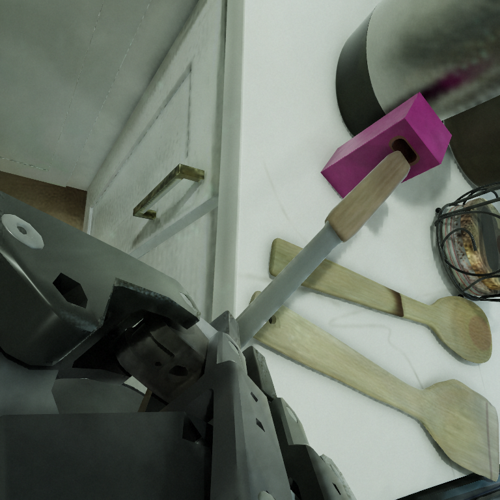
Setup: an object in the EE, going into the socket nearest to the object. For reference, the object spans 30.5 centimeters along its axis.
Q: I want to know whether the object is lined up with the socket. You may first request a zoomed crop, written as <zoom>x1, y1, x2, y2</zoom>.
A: <zoom>350, 130, 450, 230</zoom>
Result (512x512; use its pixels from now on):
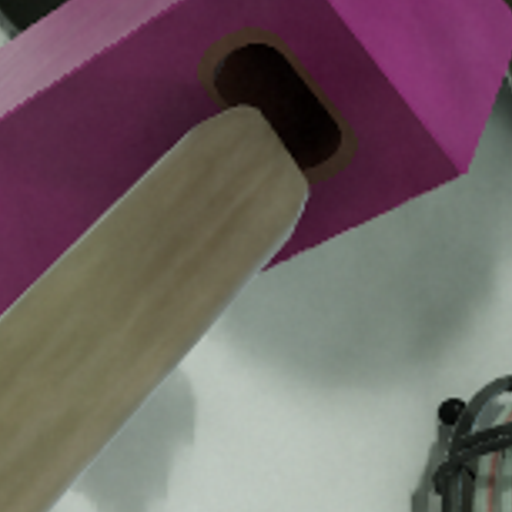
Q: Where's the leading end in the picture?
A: (266, 155)
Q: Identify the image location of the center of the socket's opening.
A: (276, 107)
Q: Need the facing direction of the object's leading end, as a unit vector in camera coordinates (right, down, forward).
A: [0.63, -0.55, 0.55]
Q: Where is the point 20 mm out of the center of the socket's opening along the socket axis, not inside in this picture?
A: (236, 186)
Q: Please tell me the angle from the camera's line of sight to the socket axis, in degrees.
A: 32
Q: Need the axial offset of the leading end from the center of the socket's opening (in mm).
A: 5.7
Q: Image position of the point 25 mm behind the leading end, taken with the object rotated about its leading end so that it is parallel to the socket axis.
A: (214, 257)
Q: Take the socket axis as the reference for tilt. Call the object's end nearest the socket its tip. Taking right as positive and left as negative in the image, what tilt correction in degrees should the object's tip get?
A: -9°
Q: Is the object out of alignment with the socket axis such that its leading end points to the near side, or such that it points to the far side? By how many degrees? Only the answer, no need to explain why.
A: 4 deg to the far side
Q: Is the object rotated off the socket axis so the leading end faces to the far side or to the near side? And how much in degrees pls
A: 4 deg to the far side
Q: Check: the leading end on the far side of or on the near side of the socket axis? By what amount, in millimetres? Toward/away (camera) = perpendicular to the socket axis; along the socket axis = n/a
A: 3.5 mm to the far side
